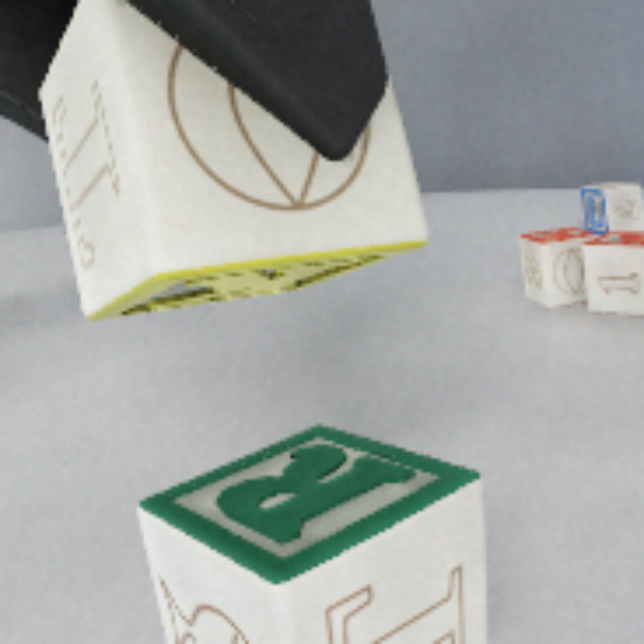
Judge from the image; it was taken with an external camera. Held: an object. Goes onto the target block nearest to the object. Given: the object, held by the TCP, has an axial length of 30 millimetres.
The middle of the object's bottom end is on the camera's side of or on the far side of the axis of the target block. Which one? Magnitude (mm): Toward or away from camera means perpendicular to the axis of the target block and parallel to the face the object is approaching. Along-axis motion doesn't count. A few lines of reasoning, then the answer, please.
Lower end at [246, 285], target block at [302, 486]
Gap along the axis ≈ 23.6 mm
Pushed straight on, it lands at [284, 485]
Its miss has a component of 3.4 px away from the camera
Scale that way ≈ 3.52 px/mm
Offset = 3.4 / 3.52 = 1.0 mm
=> 1.0 mm to the far side

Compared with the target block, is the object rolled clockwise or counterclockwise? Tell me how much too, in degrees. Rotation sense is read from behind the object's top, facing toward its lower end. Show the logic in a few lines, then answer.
Across its lower end, its midline runs from [114, 305] to [362, 270]
Matched to the target block, that would run from [121, 302] to [351, 273]
So it's rolled about 8° clockwise
=> 8° clockwise

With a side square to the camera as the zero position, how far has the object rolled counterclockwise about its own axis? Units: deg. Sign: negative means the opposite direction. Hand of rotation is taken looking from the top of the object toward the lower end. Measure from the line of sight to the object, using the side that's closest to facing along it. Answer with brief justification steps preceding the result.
Across its lower end, its midline runs from [114, 305] to [362, 270]
Square to the camera, that would run from [111, 312] to [381, 261]
So it's rolled about 25° counterclockwise
=> 25

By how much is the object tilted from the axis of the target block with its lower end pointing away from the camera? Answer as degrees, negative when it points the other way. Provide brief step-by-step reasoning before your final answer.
If it were straight, the object would be seen about 80° from end-on
It's seen about 96° from end-on
Its top leans 96 - 80 = 16° away from the camera, so its lower end points towards the camera
=> -16
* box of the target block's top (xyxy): [130, 420, 487, 583]
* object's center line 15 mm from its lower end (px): [217, 152]
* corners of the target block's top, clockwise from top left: [130, 500], [319, 420], [487, 469], [276, 583]
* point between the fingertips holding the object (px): [281, 169]
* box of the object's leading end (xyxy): [83, 244, 437, 324]
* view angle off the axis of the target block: 66°
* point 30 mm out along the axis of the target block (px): [252, 224]
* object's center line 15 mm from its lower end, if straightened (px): [214, 148]
